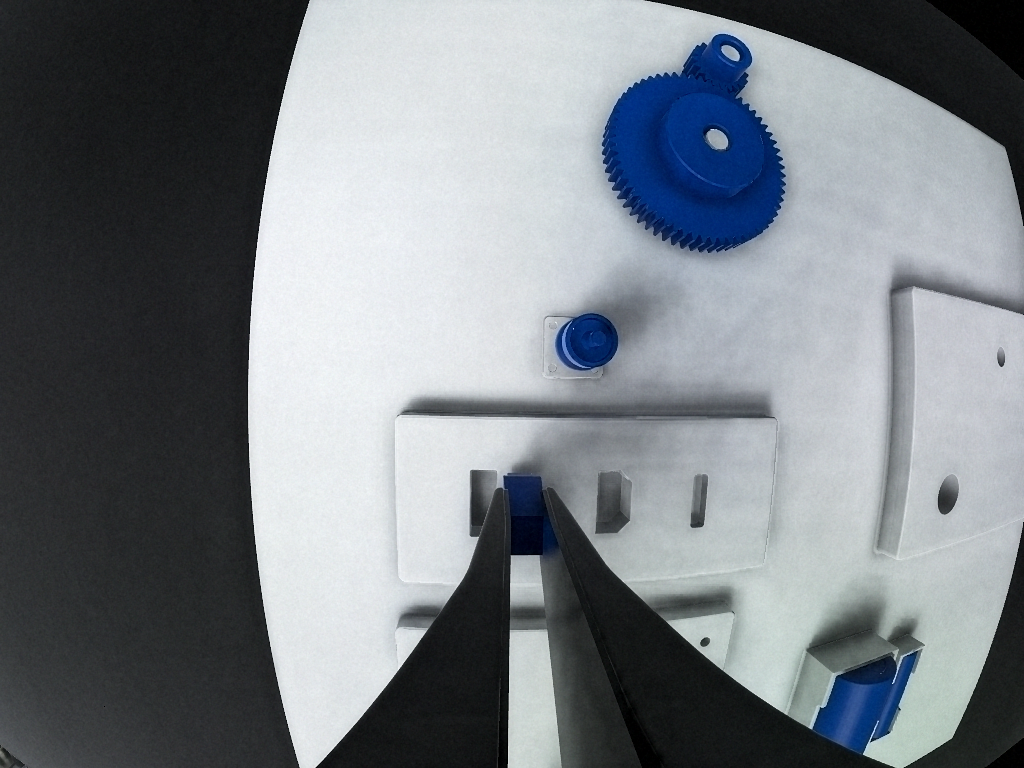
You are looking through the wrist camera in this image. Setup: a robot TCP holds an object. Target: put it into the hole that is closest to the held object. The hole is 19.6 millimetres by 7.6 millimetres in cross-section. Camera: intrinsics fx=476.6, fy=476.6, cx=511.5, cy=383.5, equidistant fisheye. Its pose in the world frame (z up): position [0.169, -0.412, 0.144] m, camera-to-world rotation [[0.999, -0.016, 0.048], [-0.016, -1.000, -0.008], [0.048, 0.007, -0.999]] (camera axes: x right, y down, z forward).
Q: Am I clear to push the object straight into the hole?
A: Not yet. Move the object 9.7 mm left. Then push it straight in.

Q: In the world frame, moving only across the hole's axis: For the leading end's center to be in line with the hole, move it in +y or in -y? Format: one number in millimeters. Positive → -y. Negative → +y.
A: +0.1

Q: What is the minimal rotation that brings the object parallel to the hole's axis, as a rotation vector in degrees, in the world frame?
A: [-1, 0, 0]

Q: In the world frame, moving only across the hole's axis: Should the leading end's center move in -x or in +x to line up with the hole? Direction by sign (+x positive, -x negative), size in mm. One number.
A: -9.7

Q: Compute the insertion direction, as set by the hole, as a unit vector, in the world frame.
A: [0.00, 0.00, -1.00]
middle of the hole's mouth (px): (483, 503)
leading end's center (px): (518, 504)
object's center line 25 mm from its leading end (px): (525, 534)
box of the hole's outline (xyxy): [469, 469, 497, 537]
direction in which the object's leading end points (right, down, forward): [-0.05, -0.03, 1.00]

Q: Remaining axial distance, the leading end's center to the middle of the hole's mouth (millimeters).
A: Unclear from nearly end-on: roughly 0 to 9 mm. A look from the side would settle it.
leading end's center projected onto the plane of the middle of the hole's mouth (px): (518, 502)
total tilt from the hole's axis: 1°
